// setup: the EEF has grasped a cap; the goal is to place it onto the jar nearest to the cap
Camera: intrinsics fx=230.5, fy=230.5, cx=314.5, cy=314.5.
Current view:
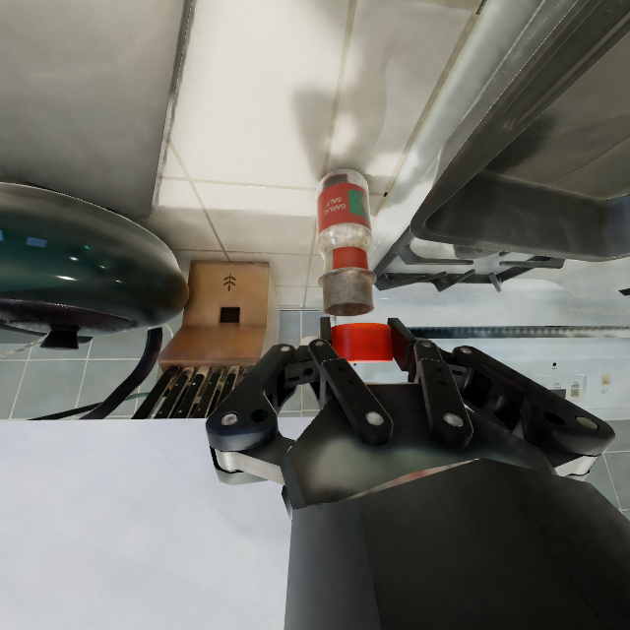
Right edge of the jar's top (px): (374, 308)
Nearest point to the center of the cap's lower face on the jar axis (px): (349, 329)
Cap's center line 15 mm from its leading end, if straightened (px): (360, 349)
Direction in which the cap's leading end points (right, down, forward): [-0.01, -0.97, 0.24]
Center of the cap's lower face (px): (358, 328)
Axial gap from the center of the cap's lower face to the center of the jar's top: 15 mm
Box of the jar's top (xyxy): [323, 302, 374, 316]
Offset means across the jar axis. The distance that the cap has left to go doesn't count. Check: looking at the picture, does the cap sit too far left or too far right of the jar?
Too far right
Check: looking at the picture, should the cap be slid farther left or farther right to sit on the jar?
Farther left
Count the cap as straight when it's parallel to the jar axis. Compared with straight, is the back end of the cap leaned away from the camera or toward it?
Away from the camera
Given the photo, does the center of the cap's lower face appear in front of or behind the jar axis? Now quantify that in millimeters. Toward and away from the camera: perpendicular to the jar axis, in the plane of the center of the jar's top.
Can't tell exactly from this view: probably between 8 mm in front and 3 mm behind. A closer look or another angle would help.
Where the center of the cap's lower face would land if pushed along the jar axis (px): (357, 308)
